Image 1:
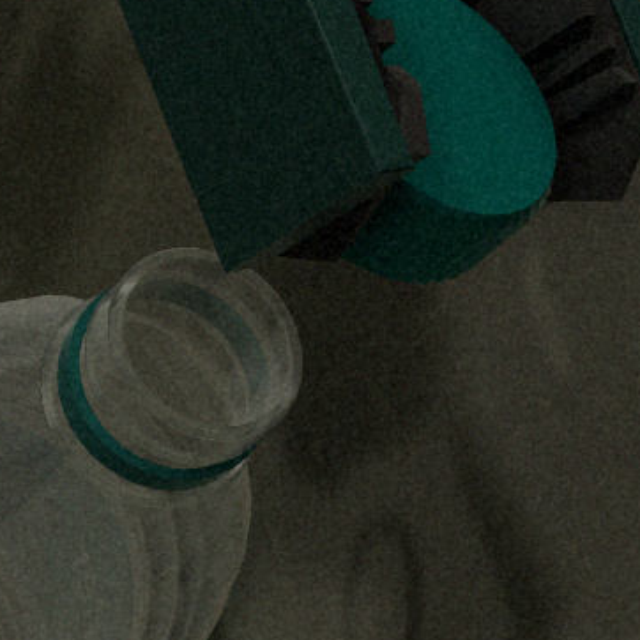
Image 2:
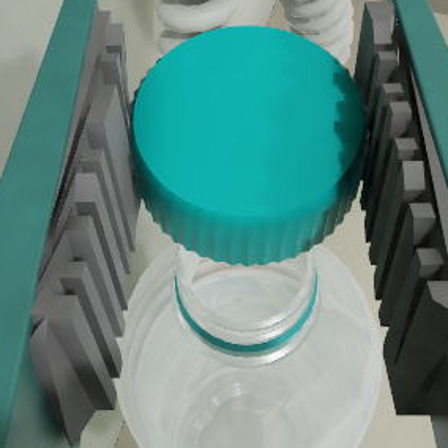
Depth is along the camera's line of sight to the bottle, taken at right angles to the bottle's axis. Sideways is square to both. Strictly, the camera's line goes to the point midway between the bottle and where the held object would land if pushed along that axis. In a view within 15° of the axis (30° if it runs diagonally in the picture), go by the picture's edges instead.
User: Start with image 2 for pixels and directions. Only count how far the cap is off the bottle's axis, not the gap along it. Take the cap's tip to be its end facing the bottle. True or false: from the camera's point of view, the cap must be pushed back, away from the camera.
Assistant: True
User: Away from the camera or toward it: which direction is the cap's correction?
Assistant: Away from the camera.
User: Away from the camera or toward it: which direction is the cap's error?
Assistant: Toward the camera.
